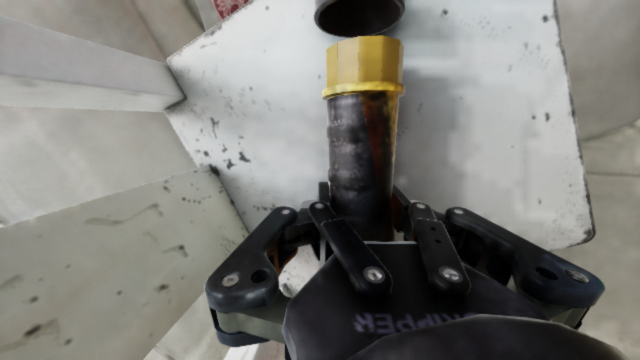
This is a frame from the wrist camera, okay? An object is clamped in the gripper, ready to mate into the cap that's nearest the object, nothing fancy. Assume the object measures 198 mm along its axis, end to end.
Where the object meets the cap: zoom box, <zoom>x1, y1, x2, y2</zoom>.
<zoom>220, 0, 530, 310</zoom>
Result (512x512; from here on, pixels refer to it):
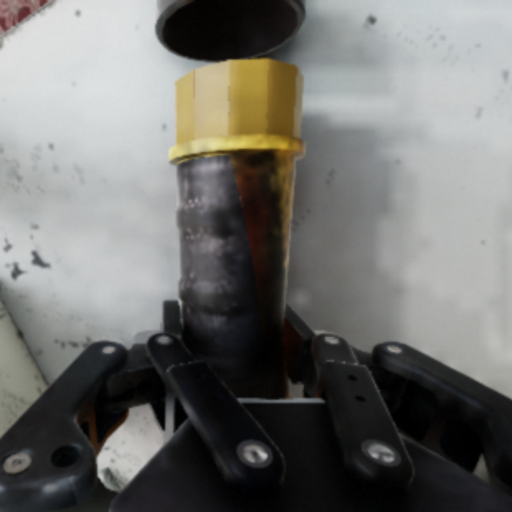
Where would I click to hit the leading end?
(236, 85)
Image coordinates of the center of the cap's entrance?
(227, 32)
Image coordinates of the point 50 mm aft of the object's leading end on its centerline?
(233, 224)
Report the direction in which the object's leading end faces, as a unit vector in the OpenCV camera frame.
[-0.03, -0.97, -0.23]
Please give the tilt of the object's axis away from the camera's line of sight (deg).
73°
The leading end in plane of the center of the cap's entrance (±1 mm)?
No
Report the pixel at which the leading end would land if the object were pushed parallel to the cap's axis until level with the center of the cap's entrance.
(238, 30)
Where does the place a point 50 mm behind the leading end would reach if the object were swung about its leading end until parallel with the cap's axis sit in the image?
(232, 224)
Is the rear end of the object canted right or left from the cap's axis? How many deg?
Right, 1°
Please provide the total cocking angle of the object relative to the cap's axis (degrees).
1°
